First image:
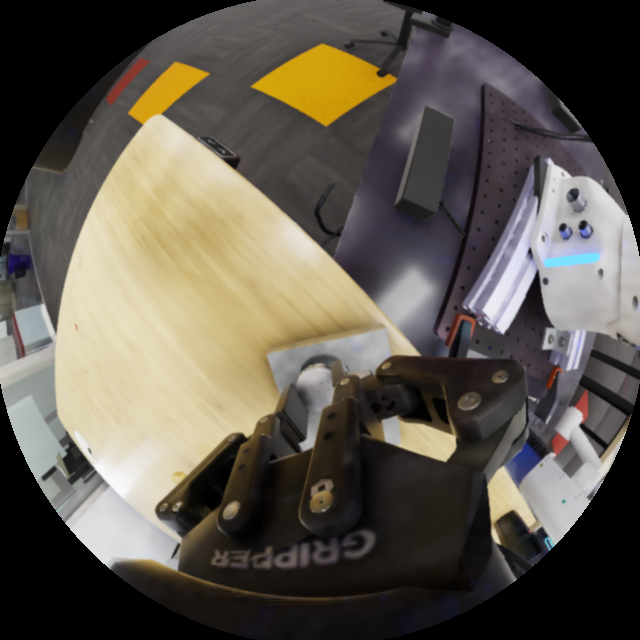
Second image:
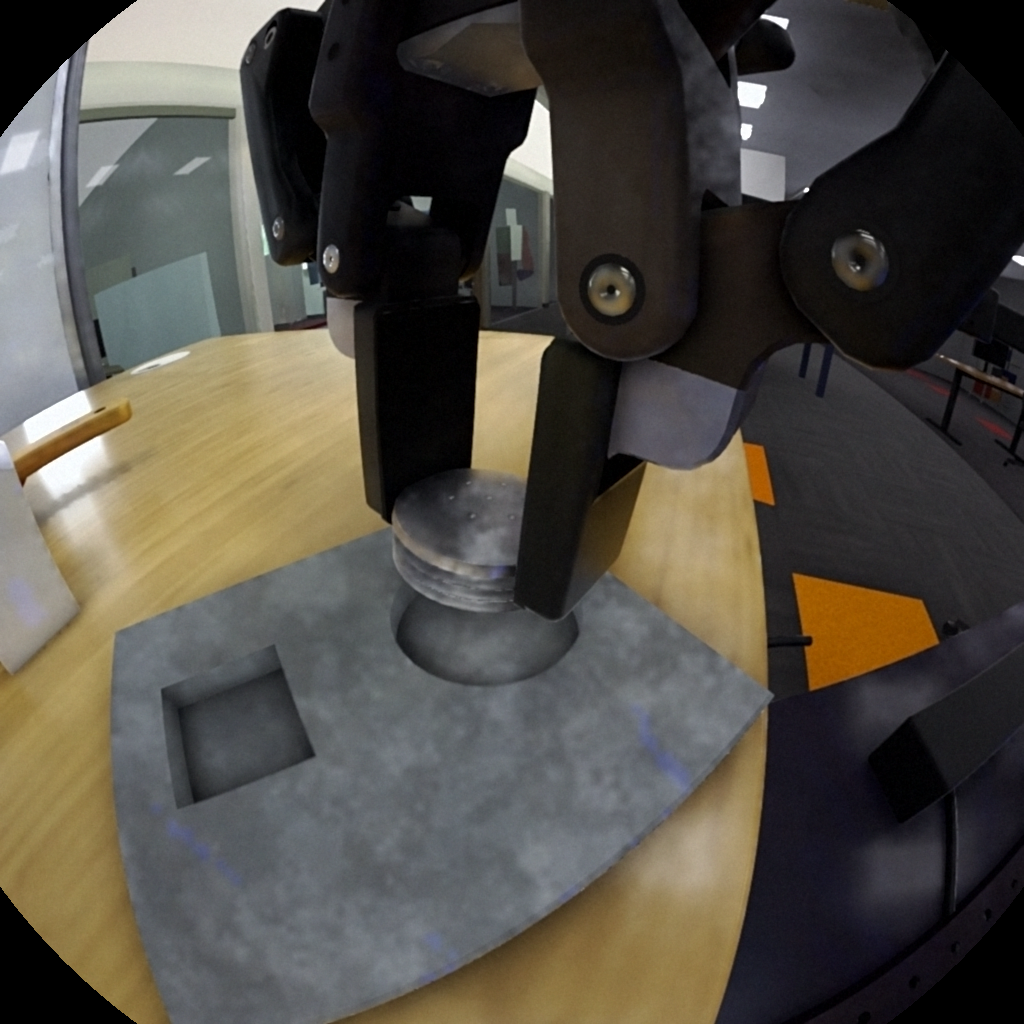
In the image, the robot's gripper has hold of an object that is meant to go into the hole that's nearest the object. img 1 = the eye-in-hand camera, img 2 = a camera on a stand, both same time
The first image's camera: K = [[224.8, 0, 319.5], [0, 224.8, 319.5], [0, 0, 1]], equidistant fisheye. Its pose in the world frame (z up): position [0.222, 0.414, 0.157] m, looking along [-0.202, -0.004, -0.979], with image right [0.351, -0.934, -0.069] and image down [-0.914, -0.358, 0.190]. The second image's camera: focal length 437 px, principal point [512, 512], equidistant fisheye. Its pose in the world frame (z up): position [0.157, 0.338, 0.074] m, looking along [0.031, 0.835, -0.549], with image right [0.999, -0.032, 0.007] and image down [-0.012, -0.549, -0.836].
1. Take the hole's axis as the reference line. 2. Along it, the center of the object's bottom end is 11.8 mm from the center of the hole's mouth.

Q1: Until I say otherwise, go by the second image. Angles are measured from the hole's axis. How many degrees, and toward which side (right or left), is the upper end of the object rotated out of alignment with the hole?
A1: 8° to the right
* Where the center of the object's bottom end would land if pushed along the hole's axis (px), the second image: [483, 599]

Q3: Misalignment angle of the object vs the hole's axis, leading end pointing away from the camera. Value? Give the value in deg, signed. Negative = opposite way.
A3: -2

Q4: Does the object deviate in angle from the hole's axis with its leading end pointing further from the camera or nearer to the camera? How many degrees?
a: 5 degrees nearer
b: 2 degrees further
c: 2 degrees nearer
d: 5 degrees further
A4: c
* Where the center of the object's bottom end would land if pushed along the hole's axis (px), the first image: [321, 378]

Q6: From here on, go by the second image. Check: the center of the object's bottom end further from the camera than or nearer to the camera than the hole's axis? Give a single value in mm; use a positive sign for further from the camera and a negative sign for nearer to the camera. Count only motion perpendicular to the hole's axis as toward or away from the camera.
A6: 1.9
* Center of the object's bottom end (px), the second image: [481, 550]
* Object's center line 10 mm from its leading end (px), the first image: [319, 391]
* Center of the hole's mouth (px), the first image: [324, 378]
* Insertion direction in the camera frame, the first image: [0.07, -0.19, 0.98]
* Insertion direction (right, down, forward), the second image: [-0.01, 0.84, 0.55]
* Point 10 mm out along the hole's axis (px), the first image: [323, 385]
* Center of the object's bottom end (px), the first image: [320, 385]
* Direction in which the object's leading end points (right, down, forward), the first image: [0.05, -0.05, 1.00]
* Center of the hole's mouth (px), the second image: [486, 606]
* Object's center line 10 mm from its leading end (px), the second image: [488, 501]
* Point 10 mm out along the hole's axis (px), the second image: [484, 565]
